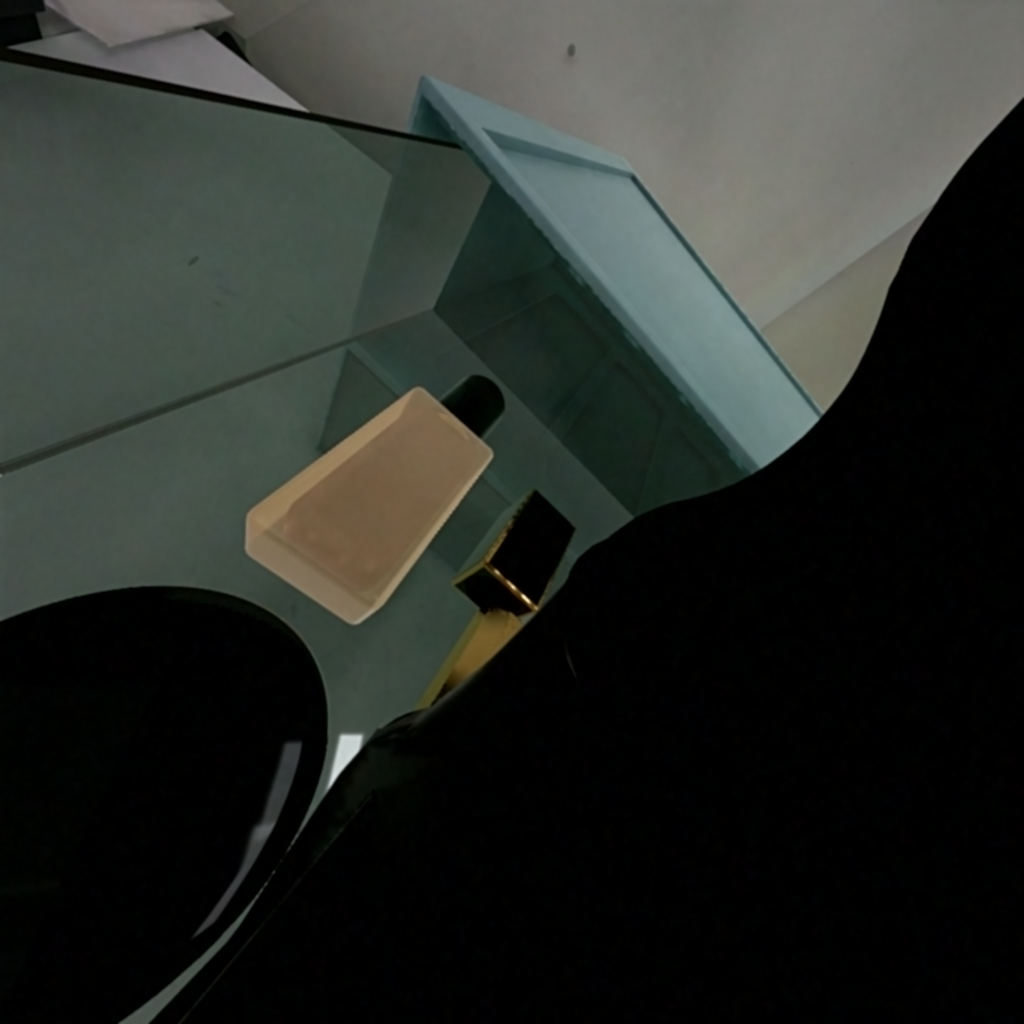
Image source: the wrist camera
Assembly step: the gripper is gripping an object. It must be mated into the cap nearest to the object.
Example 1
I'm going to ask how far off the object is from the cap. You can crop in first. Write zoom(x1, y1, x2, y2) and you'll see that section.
zoom(430, 540, 600, 710)
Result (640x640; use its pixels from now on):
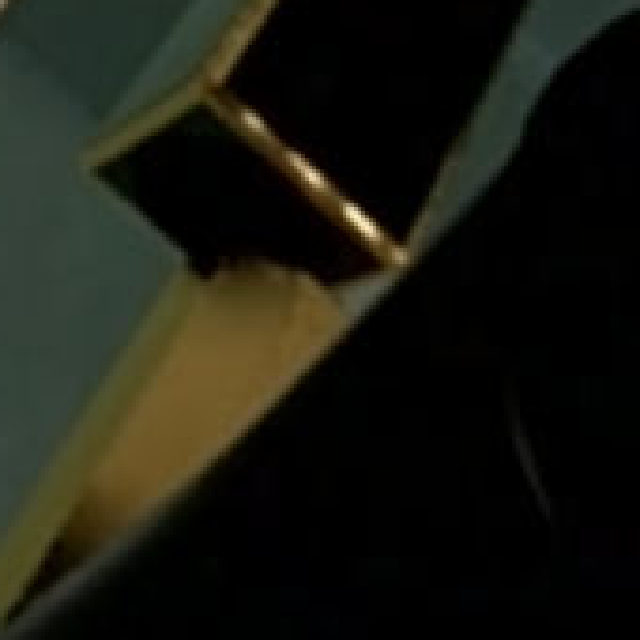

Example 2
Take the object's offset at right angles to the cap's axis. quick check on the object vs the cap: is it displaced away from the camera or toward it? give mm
away from the camera, 3.1 mm

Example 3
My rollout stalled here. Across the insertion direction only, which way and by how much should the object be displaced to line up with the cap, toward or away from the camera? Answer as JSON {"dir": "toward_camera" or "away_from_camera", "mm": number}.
{"dir": "toward_camera", "mm": 3.1}

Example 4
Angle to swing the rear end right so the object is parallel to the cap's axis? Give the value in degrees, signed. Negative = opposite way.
1

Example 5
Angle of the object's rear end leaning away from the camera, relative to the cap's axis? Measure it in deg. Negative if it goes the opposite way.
-2

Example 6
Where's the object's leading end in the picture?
(274, 321)

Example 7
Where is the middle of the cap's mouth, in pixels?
(231, 216)

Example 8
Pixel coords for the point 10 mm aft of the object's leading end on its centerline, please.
(214, 428)

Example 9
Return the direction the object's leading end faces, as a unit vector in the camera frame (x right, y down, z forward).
[0.43, -0.57, 0.70]

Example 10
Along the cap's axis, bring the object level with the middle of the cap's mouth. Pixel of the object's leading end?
(297, 278)

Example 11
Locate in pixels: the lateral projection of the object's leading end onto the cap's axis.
(206, 258)
